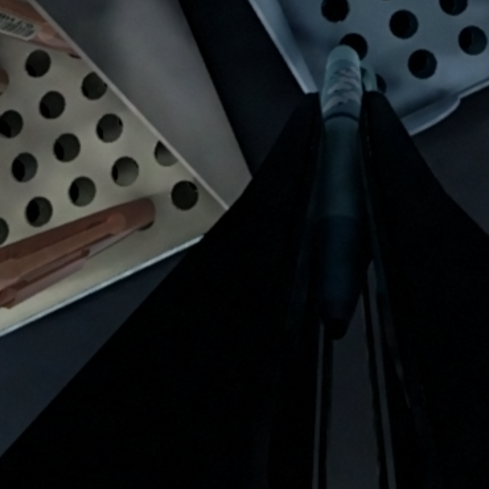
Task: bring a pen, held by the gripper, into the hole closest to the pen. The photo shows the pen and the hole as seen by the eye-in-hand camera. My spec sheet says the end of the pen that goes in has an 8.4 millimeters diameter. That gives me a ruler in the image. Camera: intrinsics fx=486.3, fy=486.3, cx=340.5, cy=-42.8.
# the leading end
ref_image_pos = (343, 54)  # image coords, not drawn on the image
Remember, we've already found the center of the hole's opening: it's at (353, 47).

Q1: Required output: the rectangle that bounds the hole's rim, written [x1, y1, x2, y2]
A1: [338, 33, 367, 62]
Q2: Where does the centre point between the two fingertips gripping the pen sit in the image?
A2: (339, 120)
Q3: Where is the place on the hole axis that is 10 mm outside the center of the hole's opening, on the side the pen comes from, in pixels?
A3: (353, 49)
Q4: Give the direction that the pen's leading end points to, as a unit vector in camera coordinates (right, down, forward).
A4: [0.01, 0.00, 1.00]
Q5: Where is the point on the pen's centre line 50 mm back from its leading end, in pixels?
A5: (342, 88)
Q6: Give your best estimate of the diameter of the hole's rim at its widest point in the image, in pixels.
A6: 30 px
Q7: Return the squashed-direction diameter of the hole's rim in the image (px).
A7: 29 px
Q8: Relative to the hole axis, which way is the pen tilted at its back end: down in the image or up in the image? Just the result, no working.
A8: Down
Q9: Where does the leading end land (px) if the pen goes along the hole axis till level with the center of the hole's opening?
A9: (343, 53)
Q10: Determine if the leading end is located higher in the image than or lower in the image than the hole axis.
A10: Lower
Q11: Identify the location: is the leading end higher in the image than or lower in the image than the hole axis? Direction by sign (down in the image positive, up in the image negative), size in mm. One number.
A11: +2.2
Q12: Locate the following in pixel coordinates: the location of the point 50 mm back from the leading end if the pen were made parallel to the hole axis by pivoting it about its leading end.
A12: (341, 68)
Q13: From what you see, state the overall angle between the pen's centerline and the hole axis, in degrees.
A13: 7°
